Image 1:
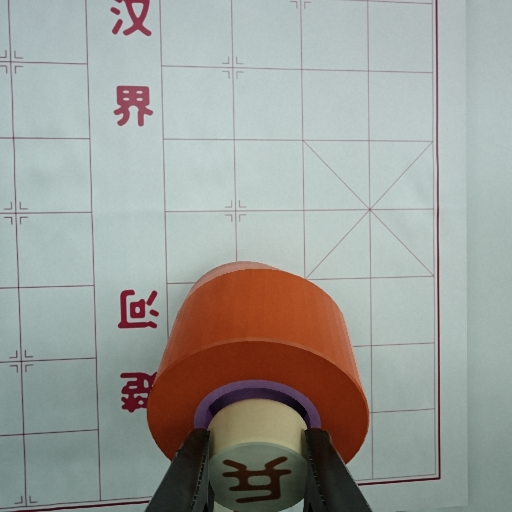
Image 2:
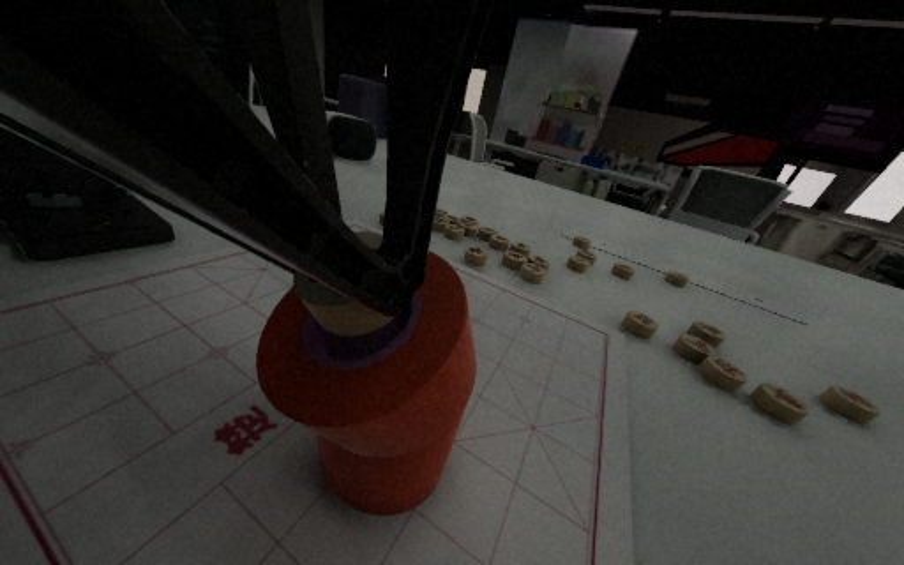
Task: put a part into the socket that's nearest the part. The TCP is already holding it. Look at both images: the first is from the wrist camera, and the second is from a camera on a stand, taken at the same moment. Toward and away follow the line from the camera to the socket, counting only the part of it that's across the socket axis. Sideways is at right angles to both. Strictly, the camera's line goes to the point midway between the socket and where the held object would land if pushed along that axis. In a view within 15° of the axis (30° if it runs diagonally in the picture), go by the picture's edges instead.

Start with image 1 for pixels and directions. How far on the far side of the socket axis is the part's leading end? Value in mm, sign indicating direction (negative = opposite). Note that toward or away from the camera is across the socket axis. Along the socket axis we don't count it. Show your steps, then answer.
Image 1: leading end at (257, 433), socket at (257, 426)
Image 2: leading end at (363, 297), socket at (362, 312)
Let g be the gap along the axis, d the offset away from image 1's camera, and s the offset to the right in image 1
s ≈ 0.2 mm
In image 1 it looks 1.5 mm out along the axis: 0.77 g + 0.63 d = 1.5
In image 2 it looks 2.4 mm across the axis (right is positive): -0.92 d + 0.4 s = 2.4
Solving: g = 4.0 mm, d = -2.5 mm
Answer: -2.5

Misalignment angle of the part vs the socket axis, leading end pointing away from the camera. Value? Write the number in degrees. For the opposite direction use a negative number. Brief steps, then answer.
If it were straight, the part would be seen about 51° from end-on
It's seen about 50° from end-on
Its tail end leans 51 - 50 = 1° toward the camera, so its leading end points away from the camera
Answer: 1

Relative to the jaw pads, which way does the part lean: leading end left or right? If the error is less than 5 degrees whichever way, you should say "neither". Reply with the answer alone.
neither

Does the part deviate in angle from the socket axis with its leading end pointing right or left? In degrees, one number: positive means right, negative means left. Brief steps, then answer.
Leading end at (257, 433)
10 mm back along its center line: (257, 470)
If it were straight, that would be at (256, 471)
The difference has a component of 1.3 px right
At about 4.46 px/mm, that's 1.3 / 4.46 = 0.3 mm
Its tail end leans asin(0.3 / 10) = 2° that way, so its leading end points left
Answer: -2

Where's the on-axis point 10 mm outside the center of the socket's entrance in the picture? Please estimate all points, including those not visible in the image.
(255, 462)

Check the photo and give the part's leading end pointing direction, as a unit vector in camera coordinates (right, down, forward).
[0.00, -0.45, 0.89]

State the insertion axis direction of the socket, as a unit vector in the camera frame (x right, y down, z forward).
[0.03, -0.47, 0.88]

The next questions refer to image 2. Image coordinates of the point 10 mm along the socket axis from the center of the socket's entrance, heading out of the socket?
(347, 289)

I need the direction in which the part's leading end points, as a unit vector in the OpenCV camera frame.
[0.10, 0.66, 0.74]

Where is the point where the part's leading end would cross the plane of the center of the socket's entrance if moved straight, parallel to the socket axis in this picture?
(369, 306)

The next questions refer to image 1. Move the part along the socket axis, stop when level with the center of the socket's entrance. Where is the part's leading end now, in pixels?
(258, 419)
